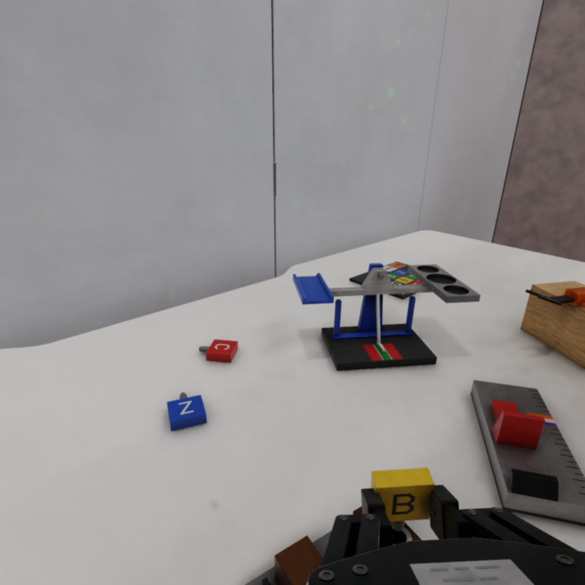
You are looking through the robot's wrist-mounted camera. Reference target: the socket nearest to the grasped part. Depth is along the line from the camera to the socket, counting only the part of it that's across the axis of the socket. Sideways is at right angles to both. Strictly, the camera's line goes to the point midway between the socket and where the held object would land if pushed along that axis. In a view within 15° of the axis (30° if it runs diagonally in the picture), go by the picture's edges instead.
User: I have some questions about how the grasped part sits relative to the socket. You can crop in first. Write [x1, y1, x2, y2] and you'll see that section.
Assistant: [360, 470, 460, 570]
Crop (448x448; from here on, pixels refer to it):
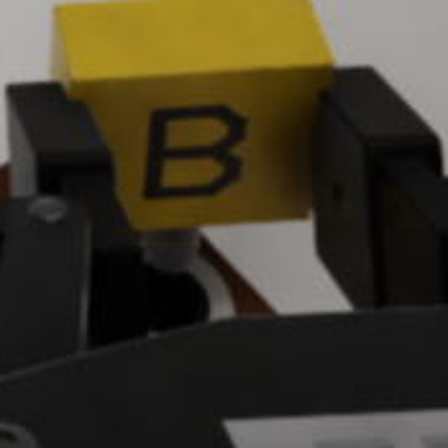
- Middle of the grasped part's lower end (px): [168, 255]
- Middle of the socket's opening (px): [167, 299]
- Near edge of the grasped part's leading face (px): [164, 277]
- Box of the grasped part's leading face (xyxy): [143, 232, 193, 278]
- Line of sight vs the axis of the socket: 38.0°
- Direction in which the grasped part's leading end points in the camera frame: [0.05, 0.90, 0.44]
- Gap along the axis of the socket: 2.1 mm
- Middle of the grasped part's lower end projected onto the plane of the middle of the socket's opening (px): [166, 269]
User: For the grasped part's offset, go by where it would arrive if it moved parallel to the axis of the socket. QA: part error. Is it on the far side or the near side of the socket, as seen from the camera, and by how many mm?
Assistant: Far side, 3.5 mm
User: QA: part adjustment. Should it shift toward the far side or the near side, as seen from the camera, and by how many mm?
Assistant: Near side, 3.5 mm
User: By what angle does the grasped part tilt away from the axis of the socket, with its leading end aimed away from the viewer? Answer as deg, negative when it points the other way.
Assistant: +4.5
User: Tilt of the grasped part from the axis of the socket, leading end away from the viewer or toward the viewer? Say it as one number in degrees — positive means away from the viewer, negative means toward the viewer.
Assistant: +4.5
